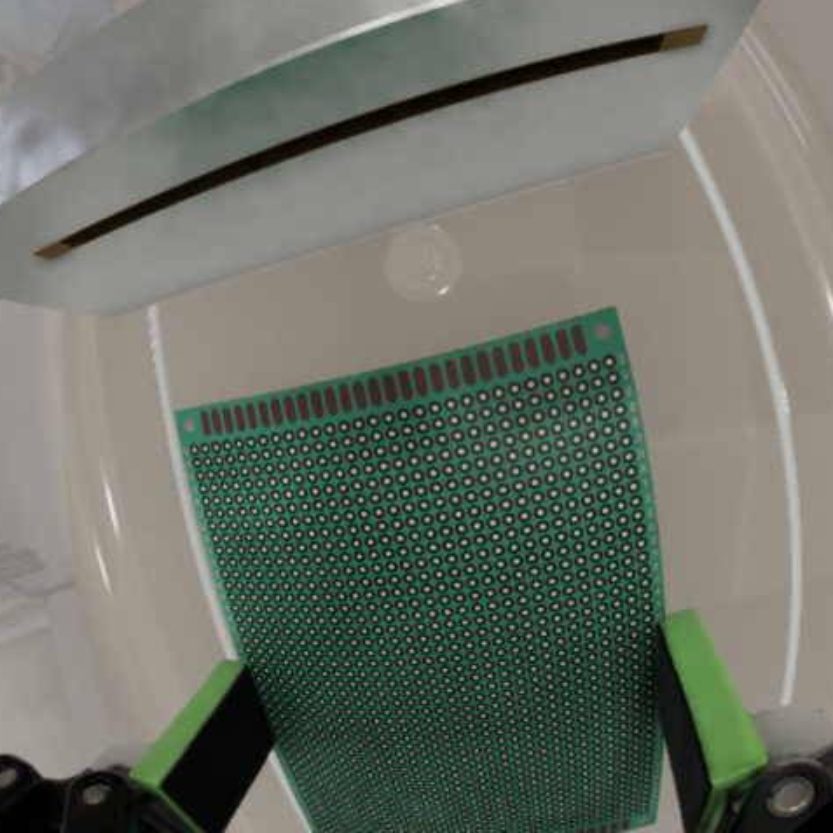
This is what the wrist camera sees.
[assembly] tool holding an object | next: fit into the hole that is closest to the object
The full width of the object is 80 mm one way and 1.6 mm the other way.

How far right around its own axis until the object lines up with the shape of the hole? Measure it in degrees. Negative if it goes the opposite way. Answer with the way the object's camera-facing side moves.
1
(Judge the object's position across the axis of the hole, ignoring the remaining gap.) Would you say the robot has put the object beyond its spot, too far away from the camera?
Yes
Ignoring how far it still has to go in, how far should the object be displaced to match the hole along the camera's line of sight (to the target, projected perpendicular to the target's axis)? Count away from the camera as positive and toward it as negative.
-31.9 mm
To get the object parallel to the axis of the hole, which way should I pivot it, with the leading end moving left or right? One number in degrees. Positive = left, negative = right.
0
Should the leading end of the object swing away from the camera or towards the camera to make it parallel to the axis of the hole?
Away
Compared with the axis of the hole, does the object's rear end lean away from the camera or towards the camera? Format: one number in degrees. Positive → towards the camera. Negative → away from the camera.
-2
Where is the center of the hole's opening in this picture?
(323, 137)
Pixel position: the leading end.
(371, 370)
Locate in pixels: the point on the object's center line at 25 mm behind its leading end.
(404, 517)
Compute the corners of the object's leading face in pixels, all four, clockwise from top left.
(173, 410), (614, 305), (612, 306), (178, 410)
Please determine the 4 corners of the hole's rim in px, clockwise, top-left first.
(58, 241), (665, 33), (658, 51), (75, 247)
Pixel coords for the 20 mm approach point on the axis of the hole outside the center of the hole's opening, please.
(361, 311)
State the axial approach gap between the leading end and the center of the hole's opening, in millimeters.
24.3
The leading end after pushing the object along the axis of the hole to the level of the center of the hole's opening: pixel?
(340, 231)
